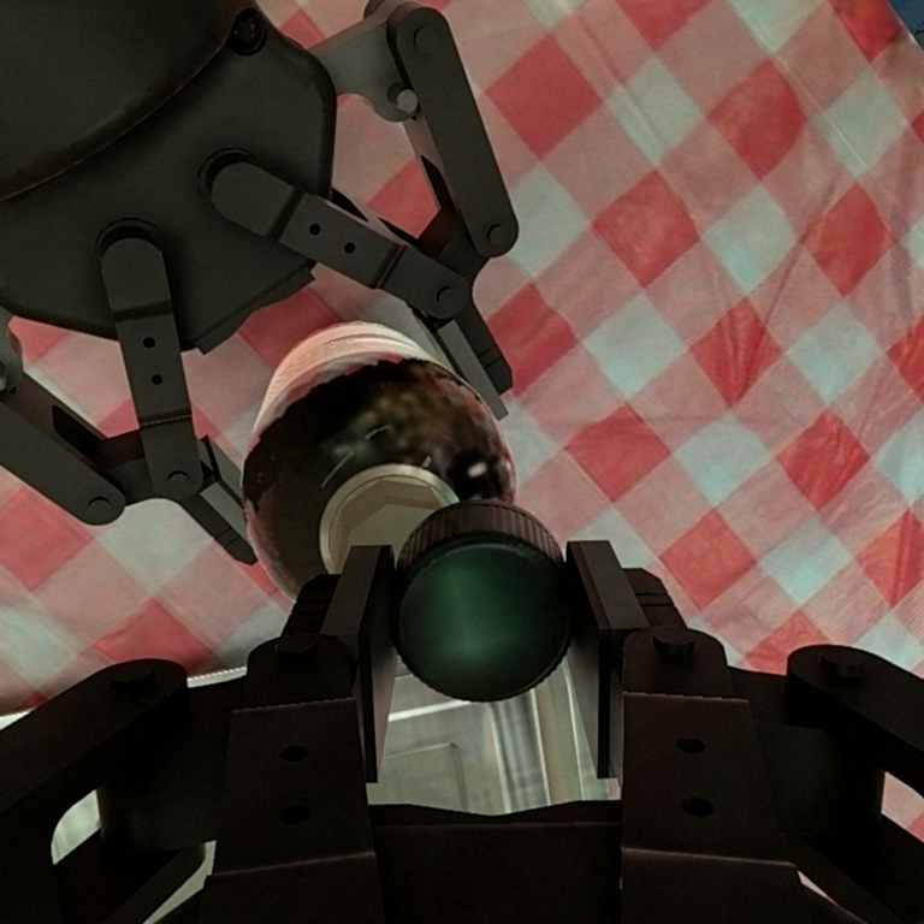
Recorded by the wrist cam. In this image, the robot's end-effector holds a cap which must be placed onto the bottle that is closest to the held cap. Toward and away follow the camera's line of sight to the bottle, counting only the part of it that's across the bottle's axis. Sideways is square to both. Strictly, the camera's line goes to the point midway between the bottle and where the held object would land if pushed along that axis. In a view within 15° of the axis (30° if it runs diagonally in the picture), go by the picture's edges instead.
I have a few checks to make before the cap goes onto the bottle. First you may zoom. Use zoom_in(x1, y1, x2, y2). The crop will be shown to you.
zoom_in(210, 350, 710, 850)
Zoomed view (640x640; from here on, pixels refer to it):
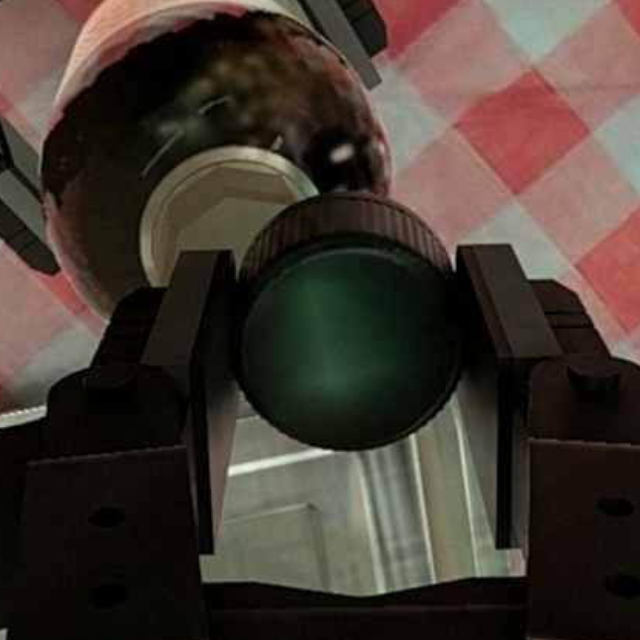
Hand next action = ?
Tilt the cap's tail end 10° right, pivoting on its leading end. Shift the cap 11 mm left and 6 mm to the near side. Then slide it straight on.
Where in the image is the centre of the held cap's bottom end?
x=346, y=294
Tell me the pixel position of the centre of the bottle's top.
x=245, y=270
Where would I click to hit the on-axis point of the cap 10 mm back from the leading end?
x=347, y=325
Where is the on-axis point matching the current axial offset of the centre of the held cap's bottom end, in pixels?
x=251, y=289
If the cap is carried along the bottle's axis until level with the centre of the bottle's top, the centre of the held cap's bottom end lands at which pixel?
x=336, y=275
